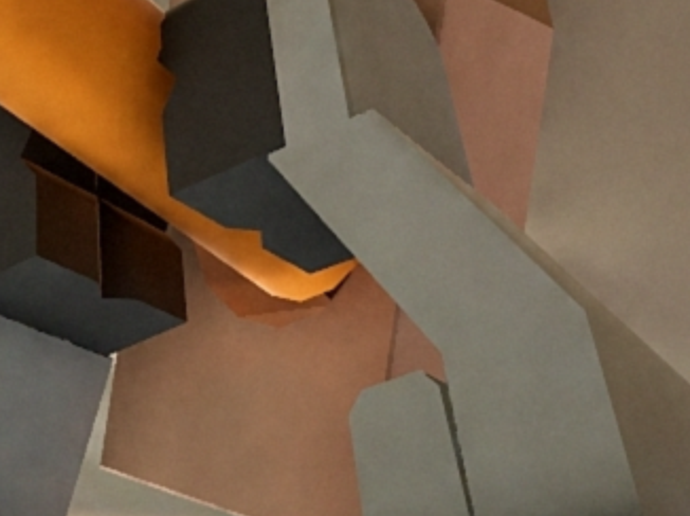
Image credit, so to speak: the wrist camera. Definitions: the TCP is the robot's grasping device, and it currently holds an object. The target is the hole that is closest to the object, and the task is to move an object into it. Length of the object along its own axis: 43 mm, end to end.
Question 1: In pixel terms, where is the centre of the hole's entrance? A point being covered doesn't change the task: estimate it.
[272, 231]

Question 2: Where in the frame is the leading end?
[319, 240]

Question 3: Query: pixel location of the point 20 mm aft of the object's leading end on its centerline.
[184, 134]

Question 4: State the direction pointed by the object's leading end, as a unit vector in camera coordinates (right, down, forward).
[0.58, 0.50, 0.64]

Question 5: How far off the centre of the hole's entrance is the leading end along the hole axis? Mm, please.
2.5 mm

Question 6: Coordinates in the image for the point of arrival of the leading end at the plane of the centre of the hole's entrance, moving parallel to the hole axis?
[331, 240]

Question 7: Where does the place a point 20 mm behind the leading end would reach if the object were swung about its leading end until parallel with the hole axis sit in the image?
[201, 243]

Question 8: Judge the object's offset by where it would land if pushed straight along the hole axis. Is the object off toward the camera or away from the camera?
toward the camera

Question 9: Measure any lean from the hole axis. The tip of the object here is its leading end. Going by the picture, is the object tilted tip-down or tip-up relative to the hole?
tip-down

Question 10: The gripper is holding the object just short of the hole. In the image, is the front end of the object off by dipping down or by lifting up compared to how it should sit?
down

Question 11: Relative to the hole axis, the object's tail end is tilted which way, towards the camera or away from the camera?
away

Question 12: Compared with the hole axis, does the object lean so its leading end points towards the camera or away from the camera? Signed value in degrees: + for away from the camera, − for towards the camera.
-9.3
